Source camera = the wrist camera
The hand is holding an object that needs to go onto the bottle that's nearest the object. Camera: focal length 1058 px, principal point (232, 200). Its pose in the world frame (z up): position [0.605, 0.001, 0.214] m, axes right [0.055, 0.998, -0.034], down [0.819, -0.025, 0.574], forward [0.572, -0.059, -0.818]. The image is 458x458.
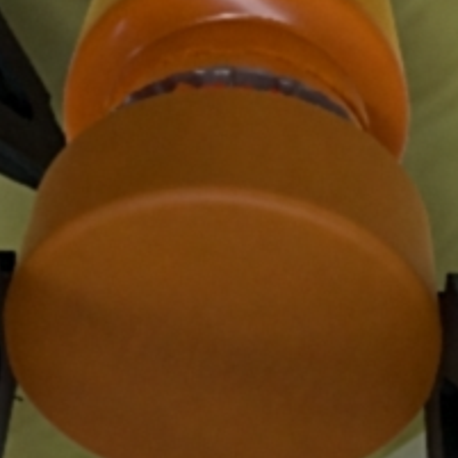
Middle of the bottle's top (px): (229, 203)
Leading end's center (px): (229, 252)
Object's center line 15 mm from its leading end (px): (221, 340)
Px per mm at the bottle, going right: 7.5
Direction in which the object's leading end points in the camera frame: [0.06, -0.64, 0.77]
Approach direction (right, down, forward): [0.03, -0.57, 0.82]
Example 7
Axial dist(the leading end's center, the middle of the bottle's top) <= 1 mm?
No
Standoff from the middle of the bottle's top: 10.5 mm
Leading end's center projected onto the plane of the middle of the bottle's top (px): (232, 204)
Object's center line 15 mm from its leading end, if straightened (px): (224, 333)
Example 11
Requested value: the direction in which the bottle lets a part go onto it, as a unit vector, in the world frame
[0.00, 0.00, -1.00]
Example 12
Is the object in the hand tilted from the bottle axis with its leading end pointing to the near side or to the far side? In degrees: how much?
Near side, 5°
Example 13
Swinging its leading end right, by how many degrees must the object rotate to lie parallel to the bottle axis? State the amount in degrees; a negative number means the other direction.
-1
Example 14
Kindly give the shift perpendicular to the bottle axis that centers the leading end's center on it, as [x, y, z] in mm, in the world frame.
[-0.2, -0.4, 0.0]
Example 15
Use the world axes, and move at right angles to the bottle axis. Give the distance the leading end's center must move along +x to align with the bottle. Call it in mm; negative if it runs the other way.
-0.2
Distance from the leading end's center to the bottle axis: 0.4 mm
